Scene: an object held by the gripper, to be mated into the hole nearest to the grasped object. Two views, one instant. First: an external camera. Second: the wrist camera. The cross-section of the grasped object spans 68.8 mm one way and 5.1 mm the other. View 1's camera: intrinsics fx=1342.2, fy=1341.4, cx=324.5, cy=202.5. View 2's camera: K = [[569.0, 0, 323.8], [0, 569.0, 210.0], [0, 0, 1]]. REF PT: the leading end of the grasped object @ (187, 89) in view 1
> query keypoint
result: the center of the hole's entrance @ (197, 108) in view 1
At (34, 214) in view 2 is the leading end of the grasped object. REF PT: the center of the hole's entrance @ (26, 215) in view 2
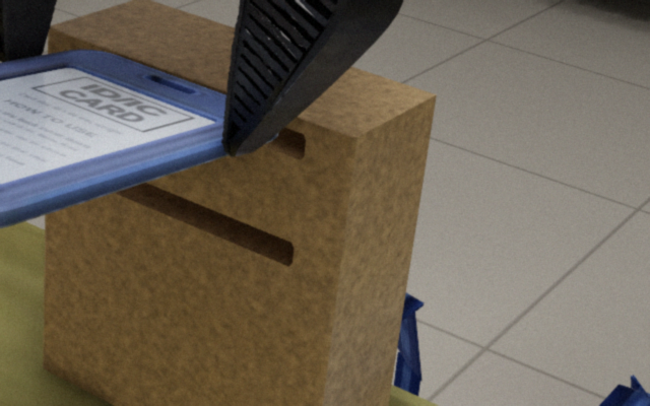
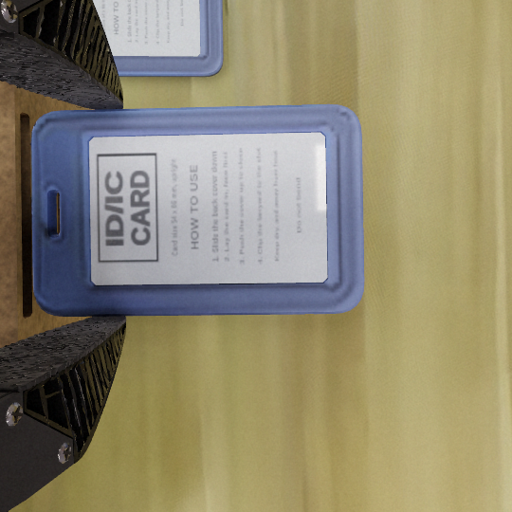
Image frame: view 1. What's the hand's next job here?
Swing the object's rear end 5.2 deg toward the bottom of the picture and 4.0 deg to the far side, pivoting on its leading end. Move the object 6 mm toward the bottom of the picture and 5 mm to the far side. Then push it straight in.
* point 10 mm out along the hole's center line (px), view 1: (174, 118)
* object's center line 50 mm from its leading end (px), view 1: (59, 120)
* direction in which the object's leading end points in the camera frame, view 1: [0.52, -0.22, 0.82]
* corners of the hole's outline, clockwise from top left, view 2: (20, 111), (29, 114), (32, 315), (22, 319)
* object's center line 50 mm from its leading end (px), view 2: (181, 211)
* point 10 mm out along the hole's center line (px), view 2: (56, 215)
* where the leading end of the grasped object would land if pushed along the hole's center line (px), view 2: (16, 214)
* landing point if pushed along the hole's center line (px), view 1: (200, 83)
